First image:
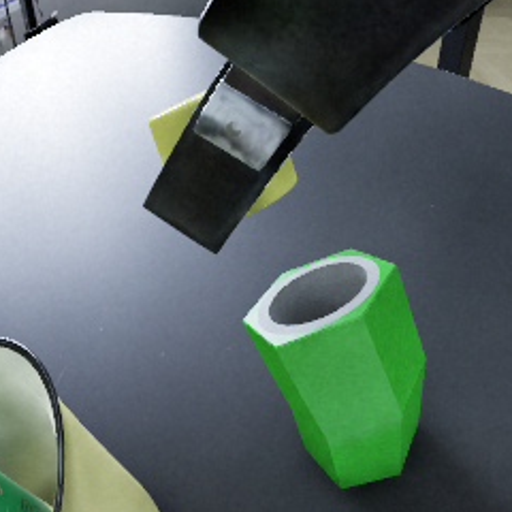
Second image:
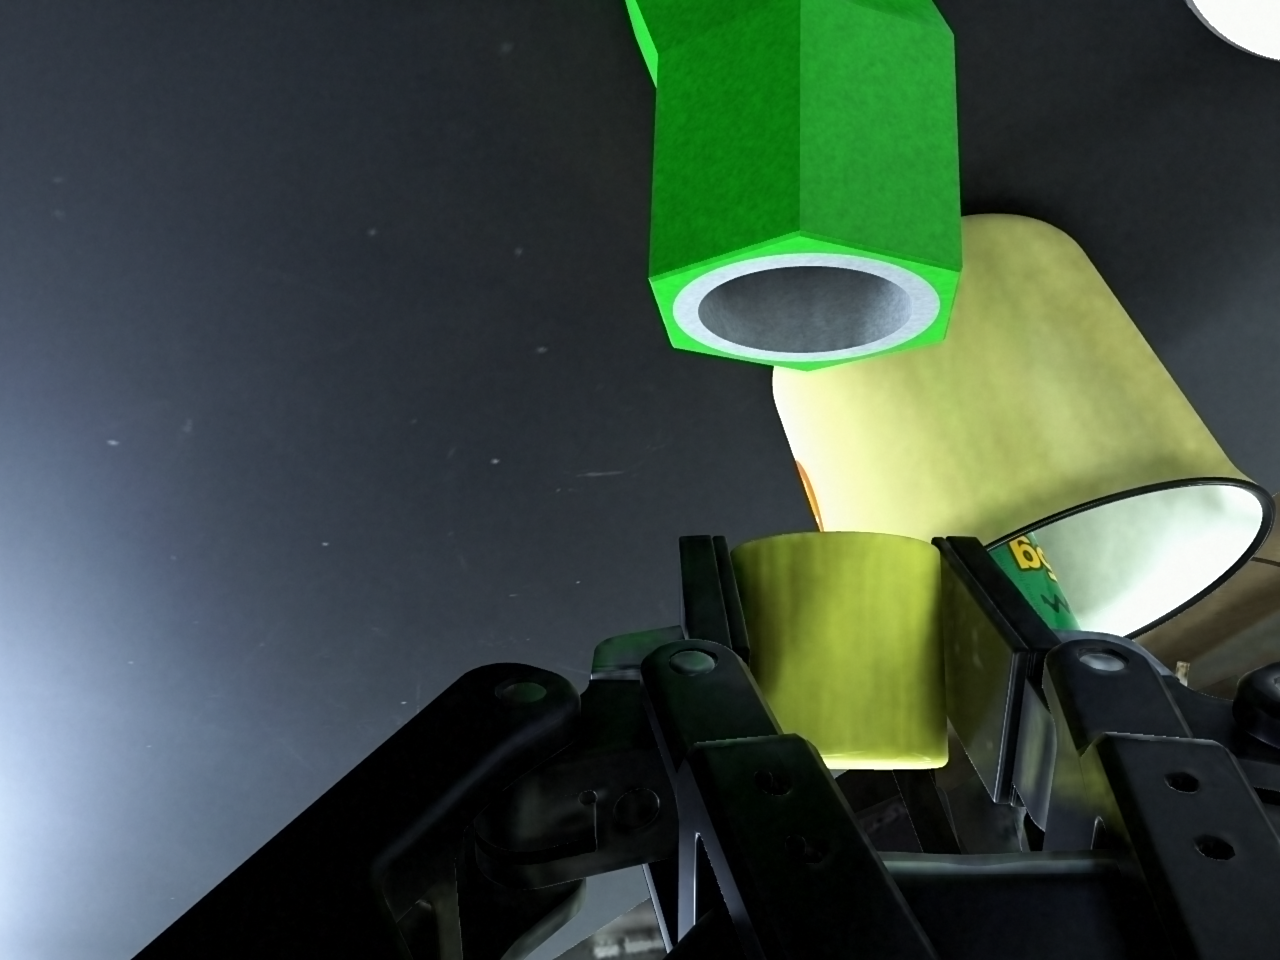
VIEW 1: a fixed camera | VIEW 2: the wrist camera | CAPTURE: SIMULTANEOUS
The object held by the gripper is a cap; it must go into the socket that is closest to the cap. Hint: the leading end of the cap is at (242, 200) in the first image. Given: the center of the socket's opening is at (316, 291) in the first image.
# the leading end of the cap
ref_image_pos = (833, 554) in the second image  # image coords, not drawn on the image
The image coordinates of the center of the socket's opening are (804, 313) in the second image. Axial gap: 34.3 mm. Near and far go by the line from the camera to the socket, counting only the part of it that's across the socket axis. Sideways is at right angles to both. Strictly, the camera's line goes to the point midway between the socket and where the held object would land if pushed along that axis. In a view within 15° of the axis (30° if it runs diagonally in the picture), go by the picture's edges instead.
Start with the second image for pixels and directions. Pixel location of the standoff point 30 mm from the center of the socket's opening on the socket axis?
(803, 511)
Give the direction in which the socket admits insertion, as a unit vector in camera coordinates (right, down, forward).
[0.04, -0.96, 0.26]
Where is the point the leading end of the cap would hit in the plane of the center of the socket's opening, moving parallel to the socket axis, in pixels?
(831, 336)
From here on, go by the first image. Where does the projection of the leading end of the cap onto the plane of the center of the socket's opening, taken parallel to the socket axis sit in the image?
(288, 309)
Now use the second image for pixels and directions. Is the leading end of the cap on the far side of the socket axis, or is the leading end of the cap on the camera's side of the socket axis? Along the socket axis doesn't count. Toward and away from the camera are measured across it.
Far side
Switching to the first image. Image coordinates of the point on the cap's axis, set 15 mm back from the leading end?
(222, 147)
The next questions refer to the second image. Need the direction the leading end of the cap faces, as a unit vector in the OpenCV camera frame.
[0.03, -0.96, 0.28]
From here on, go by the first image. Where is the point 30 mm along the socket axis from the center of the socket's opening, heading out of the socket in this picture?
(280, 198)
